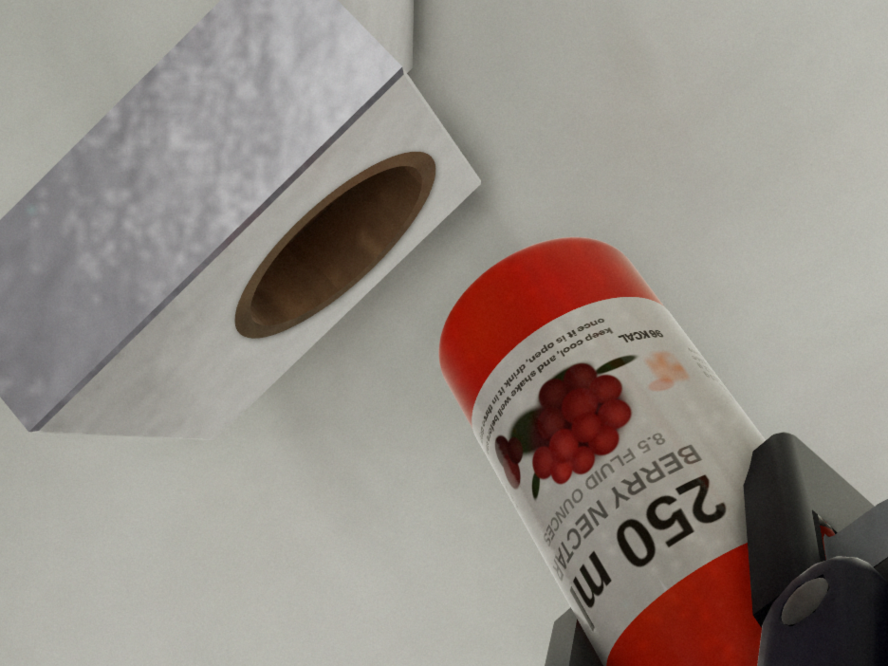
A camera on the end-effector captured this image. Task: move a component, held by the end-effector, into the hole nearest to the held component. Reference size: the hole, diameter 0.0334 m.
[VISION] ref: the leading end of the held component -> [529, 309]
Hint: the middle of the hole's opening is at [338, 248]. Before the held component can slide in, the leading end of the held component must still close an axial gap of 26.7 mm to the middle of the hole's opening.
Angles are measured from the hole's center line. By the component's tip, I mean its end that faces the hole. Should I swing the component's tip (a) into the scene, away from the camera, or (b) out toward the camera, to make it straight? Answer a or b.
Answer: b
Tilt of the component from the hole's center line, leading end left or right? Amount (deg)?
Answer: Right, 9.5 deg
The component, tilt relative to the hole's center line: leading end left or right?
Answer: Right
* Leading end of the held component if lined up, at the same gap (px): [456, 376]
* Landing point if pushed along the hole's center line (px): [409, 183]
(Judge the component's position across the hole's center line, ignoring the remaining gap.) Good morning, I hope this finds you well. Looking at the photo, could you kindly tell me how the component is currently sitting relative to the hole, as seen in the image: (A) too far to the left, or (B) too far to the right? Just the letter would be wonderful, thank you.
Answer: B
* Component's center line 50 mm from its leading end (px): [711, 588]
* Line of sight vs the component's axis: 54.2 deg
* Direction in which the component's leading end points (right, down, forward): [-0.41, -0.70, 0.58]
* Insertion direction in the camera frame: [-0.67, -0.72, 0.19]
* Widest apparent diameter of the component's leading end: 205 px
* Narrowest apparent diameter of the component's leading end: 119 px
